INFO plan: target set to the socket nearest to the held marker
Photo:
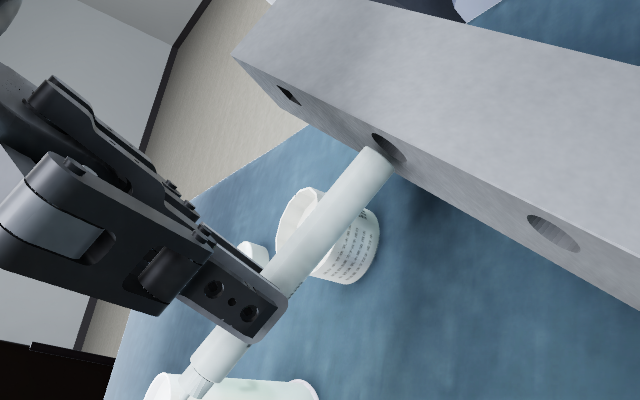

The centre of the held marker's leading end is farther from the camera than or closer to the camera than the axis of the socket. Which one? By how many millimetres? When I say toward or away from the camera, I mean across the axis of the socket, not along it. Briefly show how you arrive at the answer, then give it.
Leading end at (380, 158), socket at (389, 147)
Gap along the axis ≈ 2.9 mm
Pushed straight in, it lands at (385, 152)
Its miss has a component of 6.0 px farther from the camera
Scale that way ≈ 0.56 px/mm
Offset = 6.0 / 0.56 = 10.7 mm
=> 10.7 mm farther
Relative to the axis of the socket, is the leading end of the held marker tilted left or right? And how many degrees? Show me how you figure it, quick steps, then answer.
Leading end at (380, 158)
50 mm back along its center line: (298, 257)
If it were straight, that would be at (298, 257)
The difference has a component of 0.3 px left
At about 2.6 px/mm, that's 0.3 / 2.6 = 0.1 mm
Its back end leans asin(0.1 / 50) = 0° that way
=> 0°
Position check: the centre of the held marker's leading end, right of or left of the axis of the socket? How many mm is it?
0.1 mm left
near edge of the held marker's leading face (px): (382, 155)
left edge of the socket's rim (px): (371, 133)
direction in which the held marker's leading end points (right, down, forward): [0.64, -0.77, 0.04]
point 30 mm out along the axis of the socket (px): (337, 210)
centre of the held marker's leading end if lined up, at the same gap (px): (384, 153)
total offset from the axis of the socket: 10.7 mm
